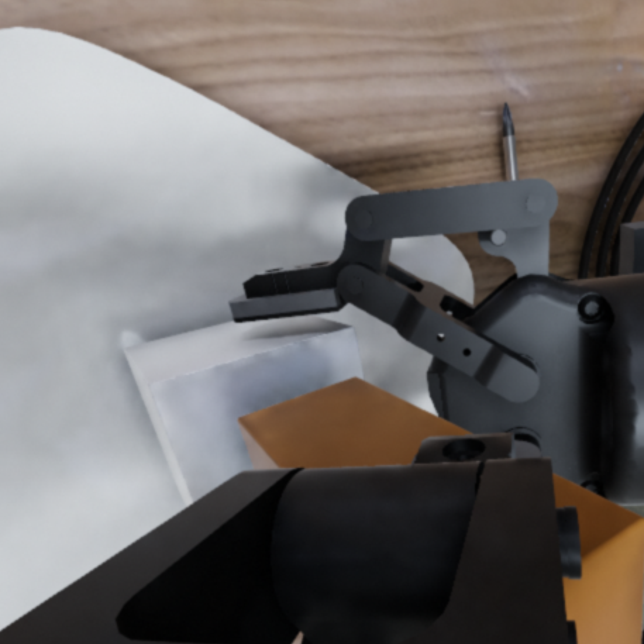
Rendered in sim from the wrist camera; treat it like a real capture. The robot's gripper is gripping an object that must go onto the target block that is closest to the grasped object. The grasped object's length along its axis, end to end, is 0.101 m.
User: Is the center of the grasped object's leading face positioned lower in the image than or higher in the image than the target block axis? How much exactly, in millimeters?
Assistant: 5.1 mm lower
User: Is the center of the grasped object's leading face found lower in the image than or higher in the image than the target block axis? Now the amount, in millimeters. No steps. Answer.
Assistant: 5.1 mm lower
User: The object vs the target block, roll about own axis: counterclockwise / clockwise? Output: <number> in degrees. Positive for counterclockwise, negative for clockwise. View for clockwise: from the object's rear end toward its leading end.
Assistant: 1
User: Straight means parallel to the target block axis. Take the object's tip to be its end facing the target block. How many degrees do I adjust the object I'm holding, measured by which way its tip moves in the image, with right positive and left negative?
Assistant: -2°
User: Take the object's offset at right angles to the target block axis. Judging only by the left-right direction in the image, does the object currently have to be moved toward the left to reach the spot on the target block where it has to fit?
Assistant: Yes
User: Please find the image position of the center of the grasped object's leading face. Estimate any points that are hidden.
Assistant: x=321, y=474
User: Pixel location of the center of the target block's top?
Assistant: x=287, y=444
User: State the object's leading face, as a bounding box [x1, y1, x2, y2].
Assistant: [235, 375, 388, 568]
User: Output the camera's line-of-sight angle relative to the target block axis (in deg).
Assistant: 28
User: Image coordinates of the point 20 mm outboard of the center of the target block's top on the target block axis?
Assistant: x=311, y=465
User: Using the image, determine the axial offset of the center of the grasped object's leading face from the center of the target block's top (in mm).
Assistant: 17.4
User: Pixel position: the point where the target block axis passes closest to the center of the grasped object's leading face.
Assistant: x=308, y=462
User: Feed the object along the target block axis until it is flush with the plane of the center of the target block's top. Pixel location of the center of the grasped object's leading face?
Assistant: x=300, y=456
